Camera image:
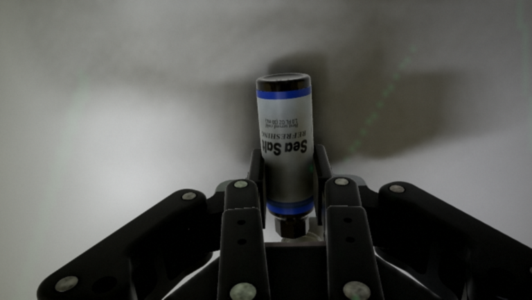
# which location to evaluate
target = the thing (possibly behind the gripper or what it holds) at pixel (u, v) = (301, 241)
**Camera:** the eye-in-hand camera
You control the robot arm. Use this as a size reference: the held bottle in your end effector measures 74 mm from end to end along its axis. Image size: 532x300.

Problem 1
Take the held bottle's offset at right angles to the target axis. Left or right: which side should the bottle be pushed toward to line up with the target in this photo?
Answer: right

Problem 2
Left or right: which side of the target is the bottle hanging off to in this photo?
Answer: left

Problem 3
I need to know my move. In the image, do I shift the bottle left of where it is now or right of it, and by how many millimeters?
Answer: Right of it, 4.0 mm

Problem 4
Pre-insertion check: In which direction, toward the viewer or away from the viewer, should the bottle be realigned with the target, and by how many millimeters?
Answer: Away from the viewer, 1.9 mm
